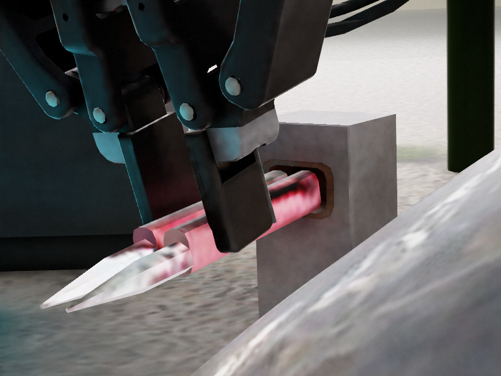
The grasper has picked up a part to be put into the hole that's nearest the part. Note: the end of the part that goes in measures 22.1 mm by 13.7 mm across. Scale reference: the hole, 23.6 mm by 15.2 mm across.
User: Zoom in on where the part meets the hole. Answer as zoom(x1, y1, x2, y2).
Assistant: zoom(160, 70, 410, 320)
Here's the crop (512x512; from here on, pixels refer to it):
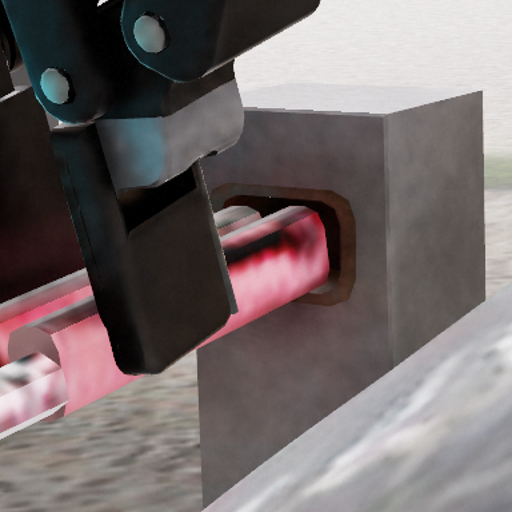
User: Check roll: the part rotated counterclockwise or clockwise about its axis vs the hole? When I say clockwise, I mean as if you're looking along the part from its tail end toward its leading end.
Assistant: counterclockwise
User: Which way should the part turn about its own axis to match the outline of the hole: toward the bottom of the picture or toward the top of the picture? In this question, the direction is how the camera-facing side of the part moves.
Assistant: down
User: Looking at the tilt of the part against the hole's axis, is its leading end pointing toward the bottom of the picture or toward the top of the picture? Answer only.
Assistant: up
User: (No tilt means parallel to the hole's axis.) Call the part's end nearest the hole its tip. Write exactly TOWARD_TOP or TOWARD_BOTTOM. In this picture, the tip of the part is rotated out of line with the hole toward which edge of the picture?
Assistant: TOWARD_TOP
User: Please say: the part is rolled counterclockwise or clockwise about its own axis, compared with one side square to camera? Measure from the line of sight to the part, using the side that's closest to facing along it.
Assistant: clockwise
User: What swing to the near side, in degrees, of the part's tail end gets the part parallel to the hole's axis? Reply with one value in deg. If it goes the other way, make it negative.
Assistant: 5
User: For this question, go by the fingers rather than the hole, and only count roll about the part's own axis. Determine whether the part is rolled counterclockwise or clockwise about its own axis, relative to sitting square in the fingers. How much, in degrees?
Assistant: 0 deg
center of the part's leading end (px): (274, 246)
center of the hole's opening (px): (279, 243)
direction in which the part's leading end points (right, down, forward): [0.62, -0.27, 0.73]
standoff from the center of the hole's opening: 1.9 mm
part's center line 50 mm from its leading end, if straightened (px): (79, 309)
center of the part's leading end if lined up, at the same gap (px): (272, 246)
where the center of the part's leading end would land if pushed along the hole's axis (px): (280, 244)
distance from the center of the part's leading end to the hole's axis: 0.3 mm
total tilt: 7 deg
